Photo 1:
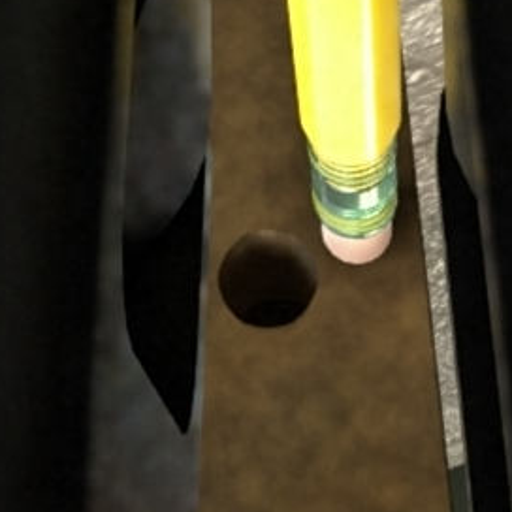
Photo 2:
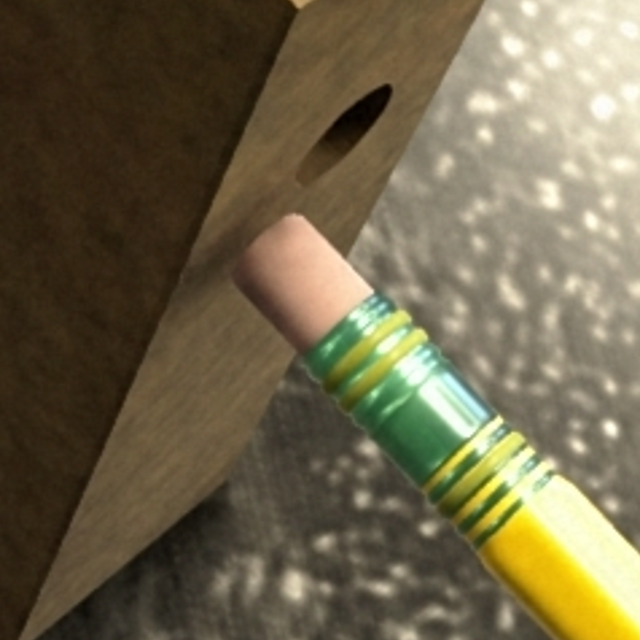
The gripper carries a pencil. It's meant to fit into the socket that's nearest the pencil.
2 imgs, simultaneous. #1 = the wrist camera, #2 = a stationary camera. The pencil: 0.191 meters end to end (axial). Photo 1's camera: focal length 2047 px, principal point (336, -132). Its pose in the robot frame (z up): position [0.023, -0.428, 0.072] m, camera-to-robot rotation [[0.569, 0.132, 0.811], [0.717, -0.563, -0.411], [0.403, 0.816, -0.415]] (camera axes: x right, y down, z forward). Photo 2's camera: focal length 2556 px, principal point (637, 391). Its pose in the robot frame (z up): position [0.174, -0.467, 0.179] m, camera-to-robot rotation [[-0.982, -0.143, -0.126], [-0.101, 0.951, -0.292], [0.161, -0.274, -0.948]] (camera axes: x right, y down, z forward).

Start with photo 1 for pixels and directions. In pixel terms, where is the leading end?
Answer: (357, 233)
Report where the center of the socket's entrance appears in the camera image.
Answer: (268, 278)
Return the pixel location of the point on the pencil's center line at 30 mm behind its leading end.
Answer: (349, 91)
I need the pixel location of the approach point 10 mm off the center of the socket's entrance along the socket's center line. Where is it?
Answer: (262, 247)
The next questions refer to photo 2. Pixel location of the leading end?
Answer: (260, 242)
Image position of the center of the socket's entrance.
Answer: (343, 136)
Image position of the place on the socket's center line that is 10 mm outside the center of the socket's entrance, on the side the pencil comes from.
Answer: (453, 242)
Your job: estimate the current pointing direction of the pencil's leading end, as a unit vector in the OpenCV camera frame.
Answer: [-0.69, -0.73, 0.01]
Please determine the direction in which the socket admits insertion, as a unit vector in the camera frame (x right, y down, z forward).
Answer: [-0.72, -0.69, 0.08]
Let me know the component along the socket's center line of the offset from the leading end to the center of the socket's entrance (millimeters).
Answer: 2 mm
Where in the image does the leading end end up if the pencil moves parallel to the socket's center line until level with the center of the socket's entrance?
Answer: (244, 225)
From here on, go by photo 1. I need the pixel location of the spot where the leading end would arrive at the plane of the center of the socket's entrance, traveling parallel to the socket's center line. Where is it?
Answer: (357, 237)
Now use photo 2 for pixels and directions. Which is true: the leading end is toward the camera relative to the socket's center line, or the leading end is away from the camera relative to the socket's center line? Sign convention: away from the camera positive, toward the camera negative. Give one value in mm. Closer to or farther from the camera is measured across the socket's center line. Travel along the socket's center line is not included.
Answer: -2
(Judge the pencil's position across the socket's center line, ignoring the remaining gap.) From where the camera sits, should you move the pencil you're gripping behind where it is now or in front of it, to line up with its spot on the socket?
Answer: Behind
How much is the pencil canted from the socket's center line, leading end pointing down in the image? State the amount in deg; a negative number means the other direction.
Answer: -2.4
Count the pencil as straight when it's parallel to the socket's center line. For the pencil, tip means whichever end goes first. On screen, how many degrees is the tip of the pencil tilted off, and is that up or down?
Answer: 2.4°, up
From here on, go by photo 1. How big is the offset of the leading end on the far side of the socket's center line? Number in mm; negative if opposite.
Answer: +3
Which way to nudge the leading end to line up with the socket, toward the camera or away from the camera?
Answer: toward
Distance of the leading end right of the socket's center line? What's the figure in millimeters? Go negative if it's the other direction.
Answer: +8
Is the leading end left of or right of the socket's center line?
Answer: right
